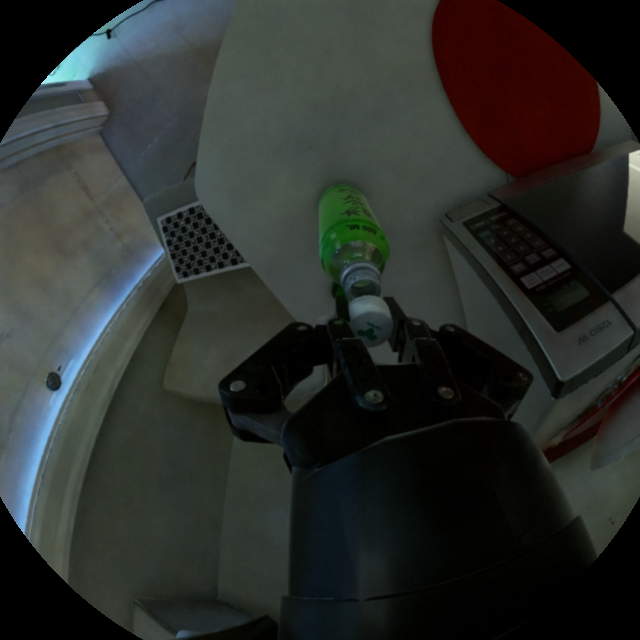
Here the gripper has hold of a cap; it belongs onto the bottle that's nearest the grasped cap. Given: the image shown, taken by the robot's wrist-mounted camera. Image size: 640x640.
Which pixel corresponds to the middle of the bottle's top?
x=364, y=293
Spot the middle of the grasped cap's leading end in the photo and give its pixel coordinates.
x=366, y=313
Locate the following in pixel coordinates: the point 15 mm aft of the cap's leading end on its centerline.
x=369, y=328
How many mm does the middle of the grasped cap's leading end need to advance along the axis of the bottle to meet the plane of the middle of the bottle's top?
26 mm
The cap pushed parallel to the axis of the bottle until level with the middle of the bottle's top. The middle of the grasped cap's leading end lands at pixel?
x=361, y=289
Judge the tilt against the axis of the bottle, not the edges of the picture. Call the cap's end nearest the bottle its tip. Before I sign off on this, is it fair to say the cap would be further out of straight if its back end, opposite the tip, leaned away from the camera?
No
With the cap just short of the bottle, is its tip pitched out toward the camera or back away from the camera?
Back away from the camera
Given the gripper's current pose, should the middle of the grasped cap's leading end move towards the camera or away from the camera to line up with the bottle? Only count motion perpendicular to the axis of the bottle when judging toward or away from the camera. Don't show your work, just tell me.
away
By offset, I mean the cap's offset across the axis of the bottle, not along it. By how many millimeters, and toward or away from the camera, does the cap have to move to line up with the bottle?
4 mm away from the camera.
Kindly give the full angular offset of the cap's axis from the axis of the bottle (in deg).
6.4°
